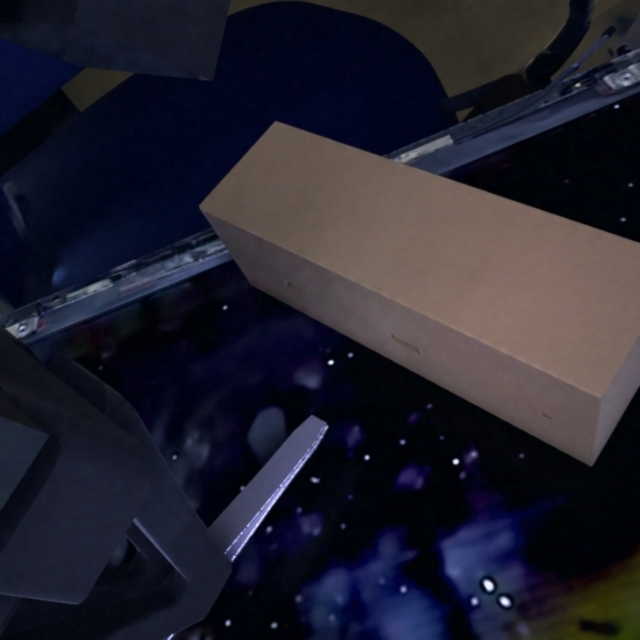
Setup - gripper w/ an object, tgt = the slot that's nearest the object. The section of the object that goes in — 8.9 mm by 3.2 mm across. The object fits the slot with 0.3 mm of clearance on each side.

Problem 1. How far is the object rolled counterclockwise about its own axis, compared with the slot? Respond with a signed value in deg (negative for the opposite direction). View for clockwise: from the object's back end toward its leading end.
+10

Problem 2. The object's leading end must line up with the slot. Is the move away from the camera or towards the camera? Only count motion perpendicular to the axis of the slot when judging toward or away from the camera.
Towards

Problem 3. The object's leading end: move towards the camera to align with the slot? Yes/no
Yes

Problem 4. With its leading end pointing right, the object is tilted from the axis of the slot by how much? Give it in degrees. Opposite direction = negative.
+2

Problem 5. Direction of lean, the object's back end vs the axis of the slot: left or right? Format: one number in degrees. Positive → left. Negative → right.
+2

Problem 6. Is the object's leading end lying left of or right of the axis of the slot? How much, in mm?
Left, 6.3 mm

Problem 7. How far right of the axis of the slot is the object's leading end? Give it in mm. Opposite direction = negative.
-6.3
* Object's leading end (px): (320, 420)
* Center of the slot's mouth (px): (405, 344)
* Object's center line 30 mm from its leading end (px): (247, 511)
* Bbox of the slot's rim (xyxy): [389, 333, 420, 354]
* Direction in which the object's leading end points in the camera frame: [0.61, -0.71, 0.34]
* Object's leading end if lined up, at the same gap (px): (341, 432)
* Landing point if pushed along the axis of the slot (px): (383, 335)
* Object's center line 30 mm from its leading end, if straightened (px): (250, 514)
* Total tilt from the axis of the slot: 5°
